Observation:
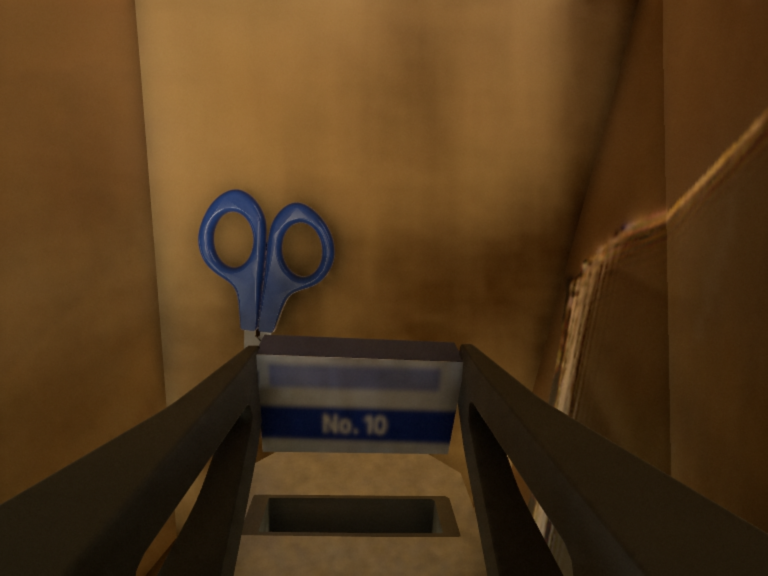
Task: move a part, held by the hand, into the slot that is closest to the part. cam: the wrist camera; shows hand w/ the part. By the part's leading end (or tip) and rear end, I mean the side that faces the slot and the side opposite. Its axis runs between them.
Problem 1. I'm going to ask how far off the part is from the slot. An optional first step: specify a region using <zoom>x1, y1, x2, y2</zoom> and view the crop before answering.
<zoom>160, 236, 500, 576</zoom>
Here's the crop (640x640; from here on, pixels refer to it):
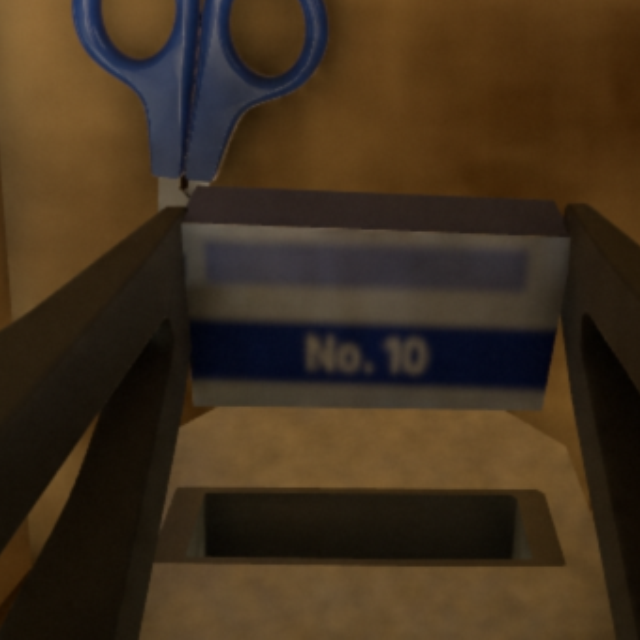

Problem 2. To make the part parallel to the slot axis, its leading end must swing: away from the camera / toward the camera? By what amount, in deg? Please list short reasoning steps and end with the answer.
Leading end at x=370, y=382
20 mm back along its center line: x=377, y=258
If it were straight, that would be at x=376, y=253
The difference has a component of 4.3 px toward the camera
At about 2.76 px/mm, that's 4.3 / 2.76 = 1.6 mm
Its rear end leans asin(1.6 / 20) = 5° that way, so its leading end points away from the camera
Final answer: 5° toward

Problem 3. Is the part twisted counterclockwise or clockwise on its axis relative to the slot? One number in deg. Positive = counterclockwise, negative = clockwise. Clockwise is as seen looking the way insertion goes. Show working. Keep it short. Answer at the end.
Across its leading end, its midline runs from x=201, y=379 to x=534, y=385
Matched to the slot, that would run from x=201, y=378 to x=535, y=386
So it's rolled about 0°
Final answer: 0

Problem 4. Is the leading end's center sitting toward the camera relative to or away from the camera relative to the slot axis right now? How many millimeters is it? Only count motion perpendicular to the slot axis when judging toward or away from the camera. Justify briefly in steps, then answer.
Leading end at x=370, y=382, slot at x=361, y=524
Gap along the axis ≈ 26.3 mm
Pushed straight in, it lands at x=363, y=539
Its miss has a component of 14.5 px toward the camera
Scale that way ≈ 4.61 px/mm
Offset = 14.5 / 4.61 = 3.1 mm
Final answer: 3.1 mm toward
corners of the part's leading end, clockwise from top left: x=209, y=353, x=527, y=360, x=543, y=413, x=192, y=408
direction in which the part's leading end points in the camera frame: [-0.06, 0.96, 0.27]
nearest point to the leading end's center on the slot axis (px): x=368, y=371
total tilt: 5°
